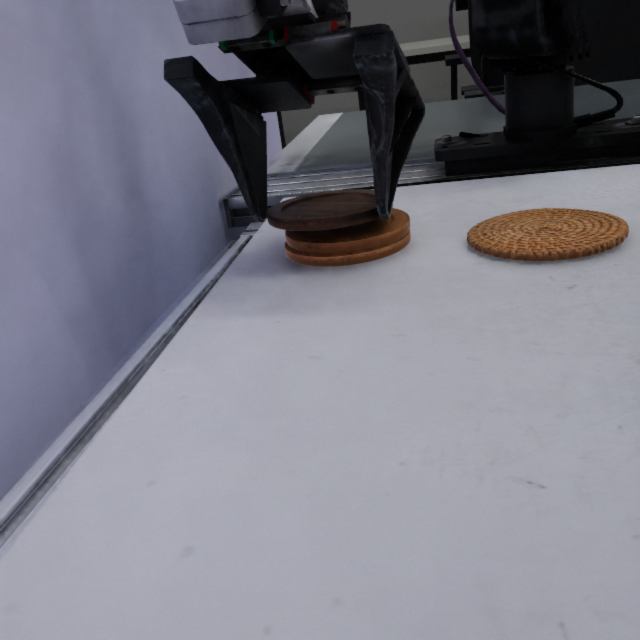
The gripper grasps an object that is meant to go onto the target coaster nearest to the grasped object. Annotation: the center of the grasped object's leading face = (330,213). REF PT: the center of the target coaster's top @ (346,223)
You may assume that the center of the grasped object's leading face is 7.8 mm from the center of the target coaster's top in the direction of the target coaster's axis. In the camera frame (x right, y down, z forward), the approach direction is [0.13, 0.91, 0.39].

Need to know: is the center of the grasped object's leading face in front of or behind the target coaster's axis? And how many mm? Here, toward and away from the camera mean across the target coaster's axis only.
Unclear from this view: somewhere between 1.0 mm in front and 11.0 mm behind. I'd look again from closer, or from another side.
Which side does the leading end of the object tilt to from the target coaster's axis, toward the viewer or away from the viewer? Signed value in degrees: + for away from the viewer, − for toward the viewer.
-1
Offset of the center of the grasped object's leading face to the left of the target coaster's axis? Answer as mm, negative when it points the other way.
10.9
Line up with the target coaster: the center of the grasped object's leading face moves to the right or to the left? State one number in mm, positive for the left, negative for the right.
-10.9
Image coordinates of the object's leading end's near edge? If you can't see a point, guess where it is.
(331,229)
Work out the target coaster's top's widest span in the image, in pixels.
125
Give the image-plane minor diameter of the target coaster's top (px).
34
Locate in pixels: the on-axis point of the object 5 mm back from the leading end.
(329,207)
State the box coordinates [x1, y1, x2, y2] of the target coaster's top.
[284, 205, 409, 243]
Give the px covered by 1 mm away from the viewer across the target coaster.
0.4
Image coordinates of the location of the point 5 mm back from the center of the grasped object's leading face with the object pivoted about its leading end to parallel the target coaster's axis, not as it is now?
(329,207)
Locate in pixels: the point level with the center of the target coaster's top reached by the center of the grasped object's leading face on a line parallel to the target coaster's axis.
(331,224)
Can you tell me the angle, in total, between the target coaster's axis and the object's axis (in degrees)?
1
